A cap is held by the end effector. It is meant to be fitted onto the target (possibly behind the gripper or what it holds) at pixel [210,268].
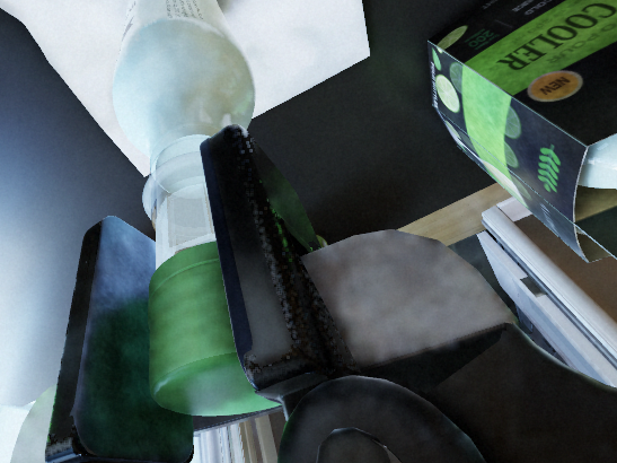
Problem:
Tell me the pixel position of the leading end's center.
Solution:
(222, 286)
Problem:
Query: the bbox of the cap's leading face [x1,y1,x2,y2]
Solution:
[148, 238, 294, 321]
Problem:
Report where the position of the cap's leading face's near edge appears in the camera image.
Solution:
(215, 239)
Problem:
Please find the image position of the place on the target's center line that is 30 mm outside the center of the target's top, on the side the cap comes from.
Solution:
(239, 461)
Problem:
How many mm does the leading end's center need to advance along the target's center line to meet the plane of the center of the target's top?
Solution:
5.2 mm
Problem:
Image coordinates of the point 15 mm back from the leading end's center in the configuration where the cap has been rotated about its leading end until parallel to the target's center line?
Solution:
(237, 375)
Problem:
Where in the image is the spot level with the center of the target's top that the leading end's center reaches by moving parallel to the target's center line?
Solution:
(218, 262)
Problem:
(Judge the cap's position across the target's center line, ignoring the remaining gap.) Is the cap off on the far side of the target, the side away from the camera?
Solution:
No
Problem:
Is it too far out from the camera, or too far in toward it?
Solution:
Too far in toward the camera, 1.7 mm.
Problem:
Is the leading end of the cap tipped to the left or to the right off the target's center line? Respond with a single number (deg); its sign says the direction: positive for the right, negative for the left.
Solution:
1
